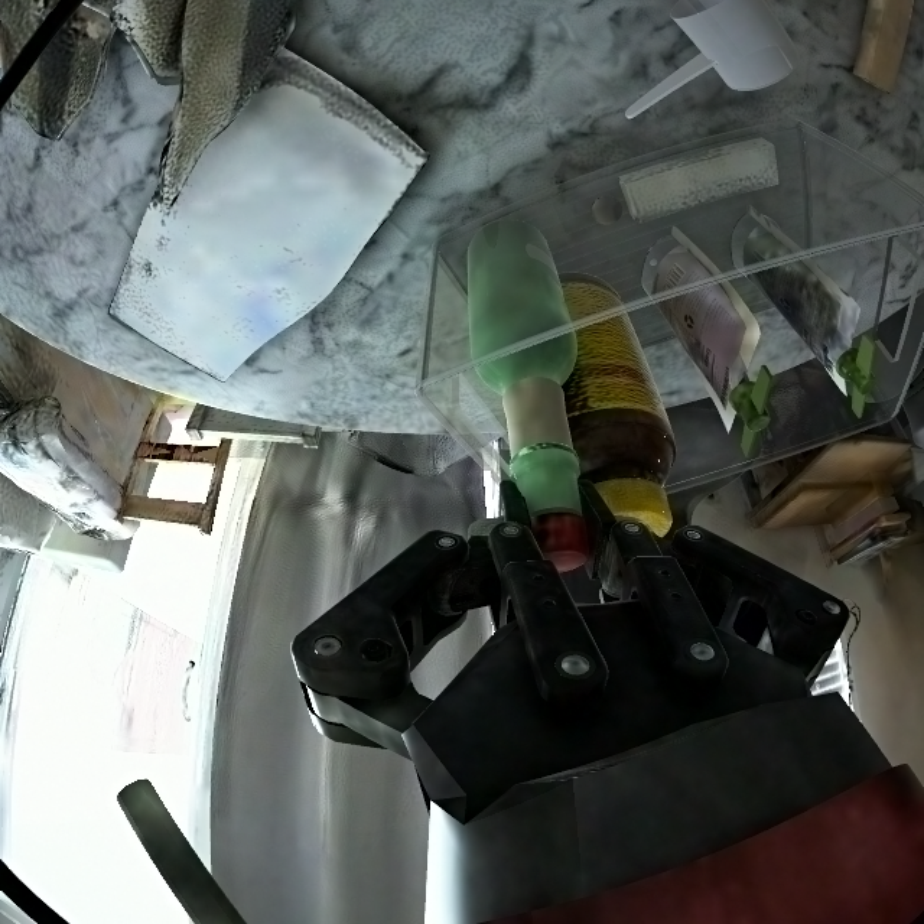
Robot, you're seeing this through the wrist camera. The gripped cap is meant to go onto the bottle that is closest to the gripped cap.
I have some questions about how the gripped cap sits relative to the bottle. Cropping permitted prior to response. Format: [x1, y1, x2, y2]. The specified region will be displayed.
[460, 460, 610, 610]
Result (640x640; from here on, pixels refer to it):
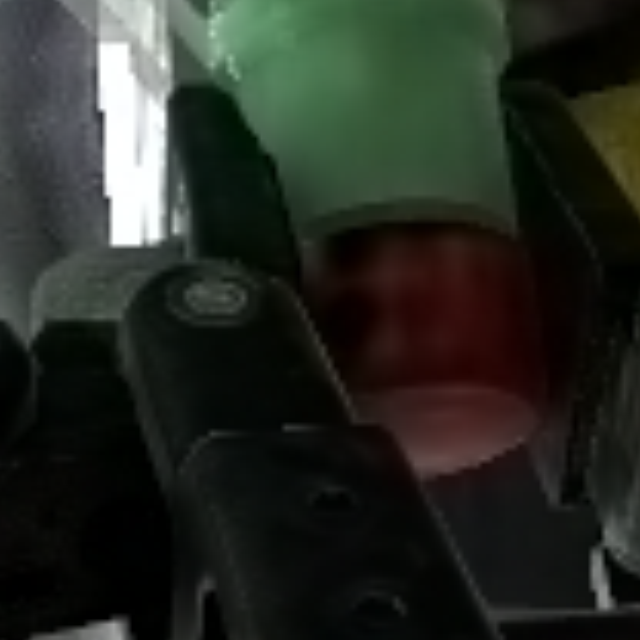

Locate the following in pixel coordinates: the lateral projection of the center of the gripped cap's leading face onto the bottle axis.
(389, 271)

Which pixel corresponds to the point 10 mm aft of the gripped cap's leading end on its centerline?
(401, 397)

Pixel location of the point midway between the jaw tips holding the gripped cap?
(350, 175)

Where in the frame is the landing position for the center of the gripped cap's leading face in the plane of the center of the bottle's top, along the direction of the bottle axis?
(387, 277)

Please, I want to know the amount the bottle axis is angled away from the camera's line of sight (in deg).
64 degrees

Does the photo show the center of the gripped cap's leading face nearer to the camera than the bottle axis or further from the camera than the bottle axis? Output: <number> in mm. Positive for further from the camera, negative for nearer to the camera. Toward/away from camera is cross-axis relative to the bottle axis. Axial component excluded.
2

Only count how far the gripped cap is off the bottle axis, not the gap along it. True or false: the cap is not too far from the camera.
False

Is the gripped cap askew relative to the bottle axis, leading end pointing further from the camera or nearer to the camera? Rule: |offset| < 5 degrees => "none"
none

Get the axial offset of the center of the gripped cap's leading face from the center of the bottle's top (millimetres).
1 mm

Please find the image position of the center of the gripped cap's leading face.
(387, 284)

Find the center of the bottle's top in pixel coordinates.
(388, 264)

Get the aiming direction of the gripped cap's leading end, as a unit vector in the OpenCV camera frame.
[-0.02, -0.83, 0.56]

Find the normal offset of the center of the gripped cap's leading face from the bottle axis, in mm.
2 mm
